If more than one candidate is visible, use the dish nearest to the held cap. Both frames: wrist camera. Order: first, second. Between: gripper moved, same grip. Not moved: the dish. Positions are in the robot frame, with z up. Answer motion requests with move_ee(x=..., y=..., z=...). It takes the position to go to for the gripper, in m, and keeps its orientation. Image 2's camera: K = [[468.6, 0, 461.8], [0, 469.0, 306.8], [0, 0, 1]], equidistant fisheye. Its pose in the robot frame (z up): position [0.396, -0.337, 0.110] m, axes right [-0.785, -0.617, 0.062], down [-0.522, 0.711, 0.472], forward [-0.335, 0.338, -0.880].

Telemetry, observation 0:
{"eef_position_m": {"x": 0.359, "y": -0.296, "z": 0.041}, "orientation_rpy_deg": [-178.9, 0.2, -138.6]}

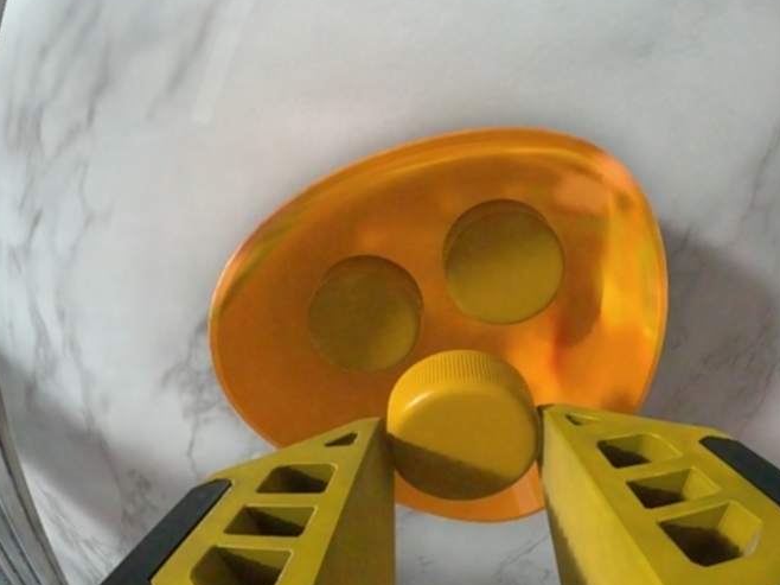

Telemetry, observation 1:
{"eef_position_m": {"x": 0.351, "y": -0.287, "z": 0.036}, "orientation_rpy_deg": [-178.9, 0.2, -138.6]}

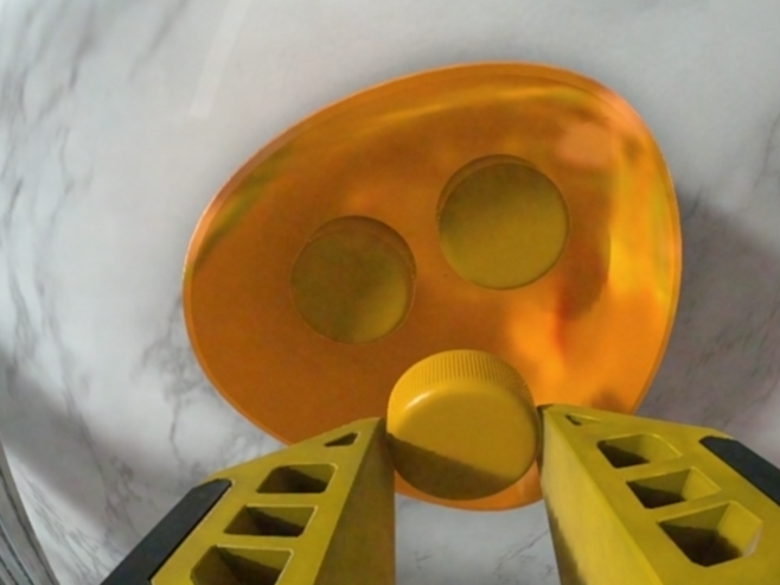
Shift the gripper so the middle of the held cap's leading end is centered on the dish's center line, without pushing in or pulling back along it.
move_ee(x=0.360, y=-0.296, z=0.036)
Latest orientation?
[-178.9, 0.2, -138.6]
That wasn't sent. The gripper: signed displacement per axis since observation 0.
{"x": -0.008, "y": 0.009, "z": -0.005}
